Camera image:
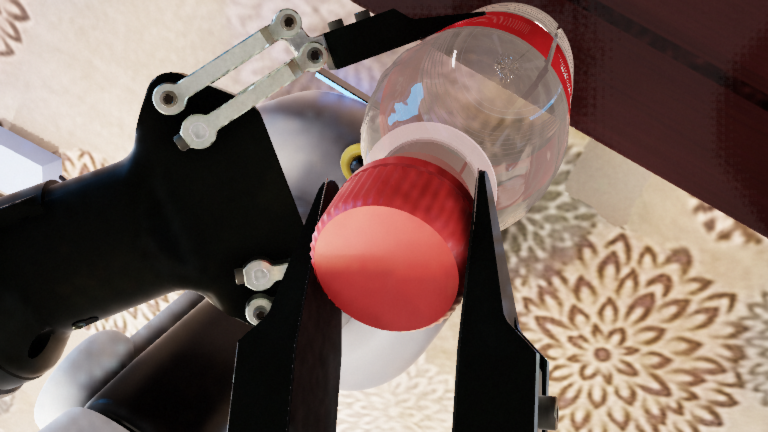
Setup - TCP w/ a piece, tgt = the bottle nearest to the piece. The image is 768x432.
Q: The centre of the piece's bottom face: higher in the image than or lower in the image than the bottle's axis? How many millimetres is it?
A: 0 mm
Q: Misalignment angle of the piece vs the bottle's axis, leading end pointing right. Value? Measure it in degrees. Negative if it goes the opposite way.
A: -1
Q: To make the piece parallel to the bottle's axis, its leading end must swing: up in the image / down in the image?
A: Down
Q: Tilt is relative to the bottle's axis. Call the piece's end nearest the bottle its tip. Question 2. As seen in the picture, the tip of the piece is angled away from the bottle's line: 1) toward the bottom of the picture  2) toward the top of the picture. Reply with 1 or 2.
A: 2
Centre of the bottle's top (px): (426, 191)
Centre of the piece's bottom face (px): (407, 224)
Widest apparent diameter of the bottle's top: 139 px
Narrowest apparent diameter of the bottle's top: 127 px
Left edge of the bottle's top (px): (360, 184)
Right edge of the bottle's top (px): (496, 198)
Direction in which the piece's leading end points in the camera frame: [0.27, -0.48, 0.84]
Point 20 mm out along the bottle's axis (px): (404, 223)
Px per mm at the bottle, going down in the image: 4.0
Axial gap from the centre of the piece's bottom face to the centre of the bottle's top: 21 mm
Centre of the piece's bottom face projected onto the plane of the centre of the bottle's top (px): (429, 191)
